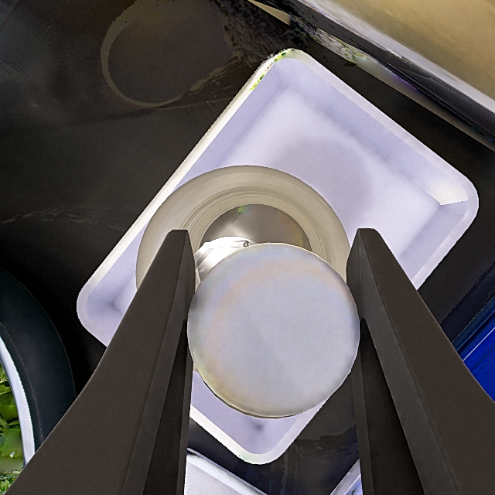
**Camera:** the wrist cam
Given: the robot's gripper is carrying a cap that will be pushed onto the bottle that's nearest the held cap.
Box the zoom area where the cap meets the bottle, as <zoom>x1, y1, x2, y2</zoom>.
<zoom>130, 205, 420, 495</zoom>
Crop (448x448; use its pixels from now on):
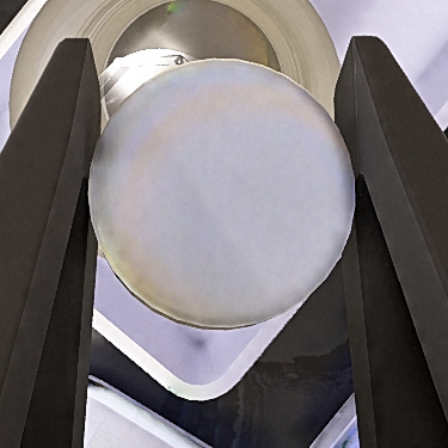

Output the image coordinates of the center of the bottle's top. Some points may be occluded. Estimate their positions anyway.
[151, 132]

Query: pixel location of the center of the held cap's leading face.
[216, 199]

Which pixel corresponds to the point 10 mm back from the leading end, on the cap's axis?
[219, 192]

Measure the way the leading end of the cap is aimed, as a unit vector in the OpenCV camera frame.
[0.02, 0.26, 0.97]

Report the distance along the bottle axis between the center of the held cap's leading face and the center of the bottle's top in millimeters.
Can't tell exactly when looking along the axis: about 7 to 20 mm. A look from the side would help.

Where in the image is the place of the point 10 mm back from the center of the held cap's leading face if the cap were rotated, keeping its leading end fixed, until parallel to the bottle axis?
[217, 213]

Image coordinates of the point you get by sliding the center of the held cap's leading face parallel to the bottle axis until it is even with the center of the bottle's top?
[215, 180]

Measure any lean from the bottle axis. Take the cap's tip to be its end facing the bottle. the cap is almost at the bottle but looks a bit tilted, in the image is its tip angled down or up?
its tip is angled down.

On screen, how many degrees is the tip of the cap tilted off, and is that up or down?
14.6°, down

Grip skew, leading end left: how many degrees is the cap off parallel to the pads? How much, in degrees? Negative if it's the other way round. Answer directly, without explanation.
-0.1

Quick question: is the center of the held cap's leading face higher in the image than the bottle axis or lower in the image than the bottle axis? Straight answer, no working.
Lower

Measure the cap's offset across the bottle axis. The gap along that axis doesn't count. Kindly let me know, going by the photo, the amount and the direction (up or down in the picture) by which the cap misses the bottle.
Down, 7 mm

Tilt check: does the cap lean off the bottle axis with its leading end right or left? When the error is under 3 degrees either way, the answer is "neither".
neither
